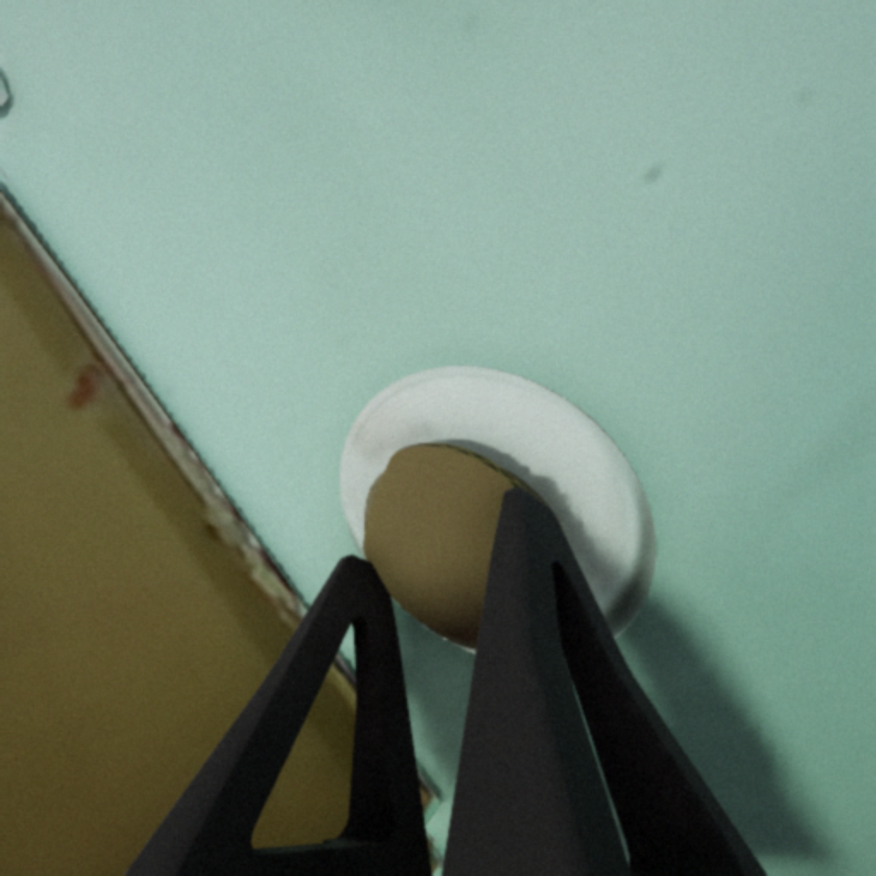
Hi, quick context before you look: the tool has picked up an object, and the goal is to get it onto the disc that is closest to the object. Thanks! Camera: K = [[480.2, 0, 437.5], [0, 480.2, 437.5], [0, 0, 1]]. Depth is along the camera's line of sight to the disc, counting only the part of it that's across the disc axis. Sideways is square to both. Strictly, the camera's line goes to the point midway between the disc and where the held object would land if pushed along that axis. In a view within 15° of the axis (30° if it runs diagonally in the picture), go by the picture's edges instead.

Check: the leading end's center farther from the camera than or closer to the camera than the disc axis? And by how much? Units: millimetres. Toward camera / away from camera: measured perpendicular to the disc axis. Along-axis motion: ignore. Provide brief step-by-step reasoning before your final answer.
Leading end at (450, 543), disc at (455, 556)
Gap along the axis ≈ 1.5 mm
Pushed straight on, it lands at (453, 540)
Its miss has a component of 10.4 px closer to the camera
Scale that way ≈ 3.02 px/mm
Offset = 10.4 / 3.02 = 3.4 mm
=> closer, 3.4 mm
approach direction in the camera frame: [0.46, -0.33, 0.82]
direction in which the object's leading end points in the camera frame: [0.47, -0.34, 0.81]
